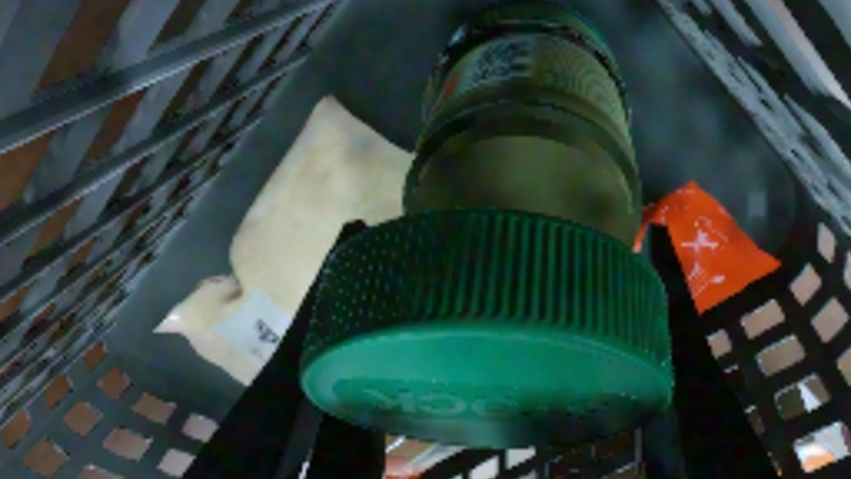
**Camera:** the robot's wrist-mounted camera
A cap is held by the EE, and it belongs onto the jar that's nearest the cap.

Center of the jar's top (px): (521, 240)
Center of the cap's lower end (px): (498, 307)
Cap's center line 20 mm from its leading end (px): (490, 406)
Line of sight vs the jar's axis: 38 degrees
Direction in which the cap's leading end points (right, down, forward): [0.01, -0.82, 0.57]
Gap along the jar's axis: 32.1 mm
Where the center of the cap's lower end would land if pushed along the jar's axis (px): (509, 216)

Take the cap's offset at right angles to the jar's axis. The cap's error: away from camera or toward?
Toward the camera.

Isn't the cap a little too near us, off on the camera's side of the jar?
Yes

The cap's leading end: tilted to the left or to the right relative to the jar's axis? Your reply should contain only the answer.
Left

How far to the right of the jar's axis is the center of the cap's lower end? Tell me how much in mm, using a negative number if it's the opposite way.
-3.7

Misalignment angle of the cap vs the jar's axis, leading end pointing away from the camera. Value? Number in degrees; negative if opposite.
-17

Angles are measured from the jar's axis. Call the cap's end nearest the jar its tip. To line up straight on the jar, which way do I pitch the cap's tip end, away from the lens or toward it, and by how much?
Away from the lens, 17°
